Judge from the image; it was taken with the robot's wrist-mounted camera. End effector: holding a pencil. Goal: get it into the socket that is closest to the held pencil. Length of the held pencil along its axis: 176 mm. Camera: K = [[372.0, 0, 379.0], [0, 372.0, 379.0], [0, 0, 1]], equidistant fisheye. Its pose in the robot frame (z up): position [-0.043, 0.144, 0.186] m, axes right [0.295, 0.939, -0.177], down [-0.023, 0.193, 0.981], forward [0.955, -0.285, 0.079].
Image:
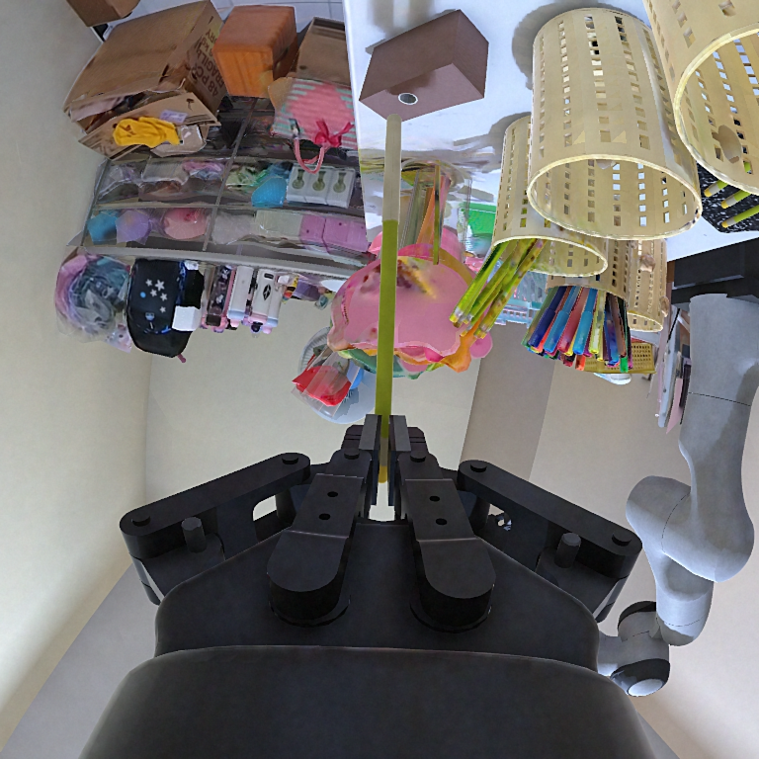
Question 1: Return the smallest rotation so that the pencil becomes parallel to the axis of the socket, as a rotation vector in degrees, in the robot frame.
[9, 2, 0]
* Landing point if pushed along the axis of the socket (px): [400, 90]
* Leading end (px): [394, 116]
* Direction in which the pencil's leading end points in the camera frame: [0.04, -1.00, 0.00]
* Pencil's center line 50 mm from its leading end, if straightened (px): [376, 200]
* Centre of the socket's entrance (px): [407, 98]
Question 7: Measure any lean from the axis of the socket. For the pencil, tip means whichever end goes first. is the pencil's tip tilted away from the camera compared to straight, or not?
yes
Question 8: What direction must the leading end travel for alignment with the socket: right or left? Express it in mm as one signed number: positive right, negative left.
5
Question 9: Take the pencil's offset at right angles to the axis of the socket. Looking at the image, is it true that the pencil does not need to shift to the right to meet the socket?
No
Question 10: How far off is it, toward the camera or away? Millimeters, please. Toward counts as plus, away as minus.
+6 mm
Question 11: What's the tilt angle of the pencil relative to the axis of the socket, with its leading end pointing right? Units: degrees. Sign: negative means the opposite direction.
-7
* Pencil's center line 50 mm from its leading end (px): [391, 197]
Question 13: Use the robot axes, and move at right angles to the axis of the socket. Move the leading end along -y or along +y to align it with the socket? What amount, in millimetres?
+y, 2 mm
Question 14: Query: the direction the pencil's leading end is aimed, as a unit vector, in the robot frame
[0.04, -0.15, -0.99]
